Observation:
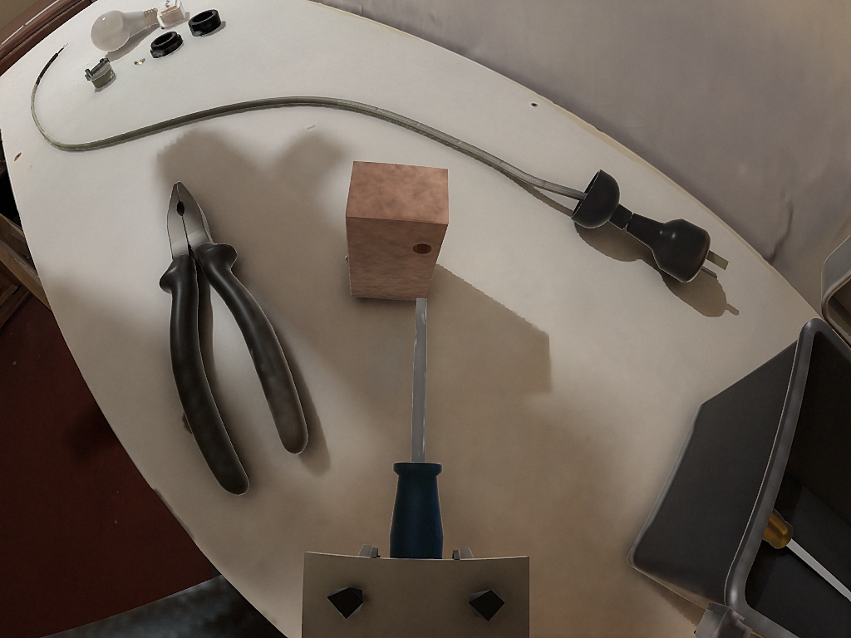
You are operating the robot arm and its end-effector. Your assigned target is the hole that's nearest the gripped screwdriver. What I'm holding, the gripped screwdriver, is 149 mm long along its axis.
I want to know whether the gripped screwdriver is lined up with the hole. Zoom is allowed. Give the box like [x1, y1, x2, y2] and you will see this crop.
[320, 210, 520, 410]
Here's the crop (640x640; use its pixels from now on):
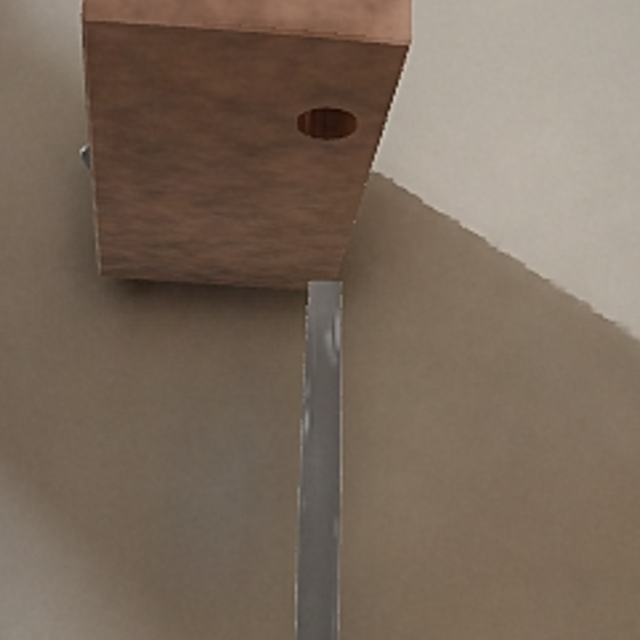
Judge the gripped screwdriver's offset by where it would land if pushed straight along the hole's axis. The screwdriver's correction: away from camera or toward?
Away from the camera.
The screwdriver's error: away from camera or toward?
Toward the camera.
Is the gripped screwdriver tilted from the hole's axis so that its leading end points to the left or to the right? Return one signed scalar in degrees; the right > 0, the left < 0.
0
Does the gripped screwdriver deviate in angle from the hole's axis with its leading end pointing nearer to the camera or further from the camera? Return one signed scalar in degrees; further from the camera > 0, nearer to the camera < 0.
-1
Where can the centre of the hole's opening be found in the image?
[327, 124]
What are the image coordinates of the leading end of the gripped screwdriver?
[325, 282]
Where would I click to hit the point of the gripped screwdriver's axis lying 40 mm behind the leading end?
[317, 591]
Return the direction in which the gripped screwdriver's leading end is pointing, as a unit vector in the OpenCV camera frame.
[0.02, -0.93, 0.36]
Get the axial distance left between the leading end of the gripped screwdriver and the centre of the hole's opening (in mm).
27.5 mm
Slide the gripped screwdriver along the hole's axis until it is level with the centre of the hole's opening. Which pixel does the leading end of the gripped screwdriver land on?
[328, 101]
